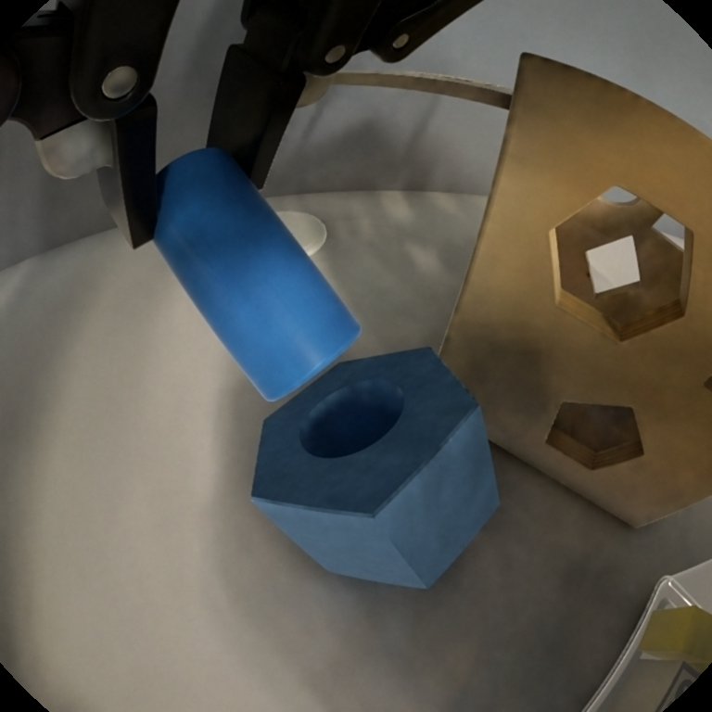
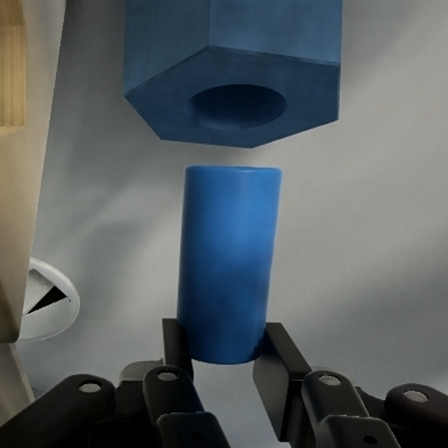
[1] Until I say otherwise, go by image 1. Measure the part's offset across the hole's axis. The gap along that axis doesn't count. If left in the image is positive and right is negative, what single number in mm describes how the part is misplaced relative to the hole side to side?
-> +1.5 mm
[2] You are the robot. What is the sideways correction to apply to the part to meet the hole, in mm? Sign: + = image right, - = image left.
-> +1.5 mm
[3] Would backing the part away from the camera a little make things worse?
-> Yes
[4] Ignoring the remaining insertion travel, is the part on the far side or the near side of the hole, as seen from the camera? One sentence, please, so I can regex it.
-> It is on the far side.
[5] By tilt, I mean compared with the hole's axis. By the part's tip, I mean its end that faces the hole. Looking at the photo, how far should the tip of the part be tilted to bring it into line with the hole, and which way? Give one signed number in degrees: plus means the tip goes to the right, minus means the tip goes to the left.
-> -9°
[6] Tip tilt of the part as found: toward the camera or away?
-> As found, the tip is tilted 16° toward the camera.
